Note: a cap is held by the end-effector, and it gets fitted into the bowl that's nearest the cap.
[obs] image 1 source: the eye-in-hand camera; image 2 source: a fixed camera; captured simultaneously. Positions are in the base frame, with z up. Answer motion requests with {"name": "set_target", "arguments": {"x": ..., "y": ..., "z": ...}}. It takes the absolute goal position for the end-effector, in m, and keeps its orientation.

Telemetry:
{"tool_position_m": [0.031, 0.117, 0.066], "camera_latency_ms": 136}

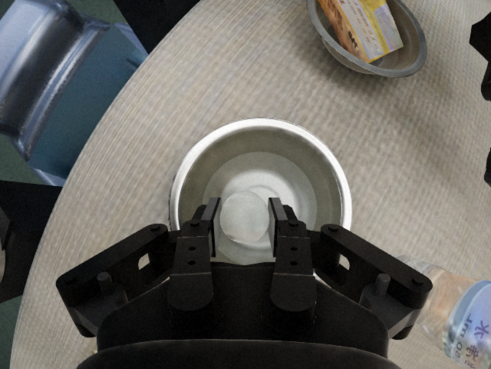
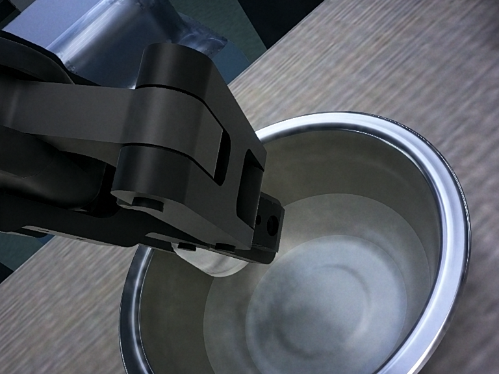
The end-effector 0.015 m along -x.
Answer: {"name": "set_target", "arguments": {"x": 0.016, "y": 0.117, "z": 0.066}}
